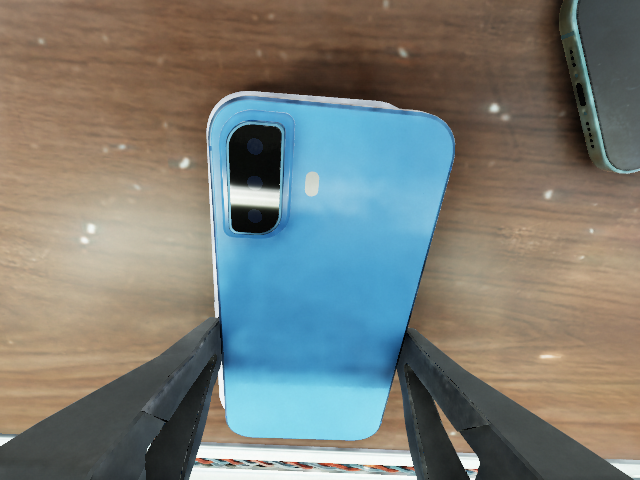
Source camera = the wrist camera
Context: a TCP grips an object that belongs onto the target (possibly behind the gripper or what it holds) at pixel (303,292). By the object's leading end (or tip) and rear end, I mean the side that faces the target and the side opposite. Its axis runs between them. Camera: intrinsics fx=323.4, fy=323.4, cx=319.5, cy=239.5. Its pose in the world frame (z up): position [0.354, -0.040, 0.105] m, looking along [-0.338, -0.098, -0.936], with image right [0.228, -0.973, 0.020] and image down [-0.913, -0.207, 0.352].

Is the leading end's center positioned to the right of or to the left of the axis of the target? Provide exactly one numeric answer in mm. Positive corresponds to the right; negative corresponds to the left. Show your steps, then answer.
Leading end at (315, 305), target at (303, 292)
Gap along the axis ≈ 10.3 mm
Pushed straight on, it lands at (315, 292)
Its miss has a component of 12.4 px to the right
Scale that way ≈ 2.38 px/mm
Offset = 12.4 / 2.38 = 5.2 mm
Final answer: 5.2
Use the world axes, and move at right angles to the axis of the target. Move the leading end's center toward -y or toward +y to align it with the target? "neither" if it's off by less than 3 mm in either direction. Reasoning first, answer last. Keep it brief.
Move to the right ≈ -5.2 mm, along [0.20, -0.98, 0.00]
Move further from the camera ≈ 0.2 mm, along [-0.98, -0.20, 0.00]
y: -5.2 × -0.98 + 0.2 × -0.2 = 5.1 mm
Final answer: +y
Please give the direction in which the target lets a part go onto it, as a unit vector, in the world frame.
[0.00, 0.00, -1.00]
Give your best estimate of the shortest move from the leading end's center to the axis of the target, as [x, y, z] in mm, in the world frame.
[-1.2, 5.1, 0.0]
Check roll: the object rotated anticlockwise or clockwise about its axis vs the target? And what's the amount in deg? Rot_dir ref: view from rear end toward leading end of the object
clockwise, 1°
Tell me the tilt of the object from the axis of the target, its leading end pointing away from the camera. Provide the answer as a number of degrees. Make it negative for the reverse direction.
-6
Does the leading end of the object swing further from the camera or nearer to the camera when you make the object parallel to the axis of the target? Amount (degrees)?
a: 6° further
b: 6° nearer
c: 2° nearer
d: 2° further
a
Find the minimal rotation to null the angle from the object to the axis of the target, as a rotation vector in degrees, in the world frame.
[-2, 6, 0]
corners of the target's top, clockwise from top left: (202, 87), (423, 105), (369, 426), (219, 421)
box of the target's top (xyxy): [202, 87, 423, 426]
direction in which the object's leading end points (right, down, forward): [-0.02, -0.45, 0.89]
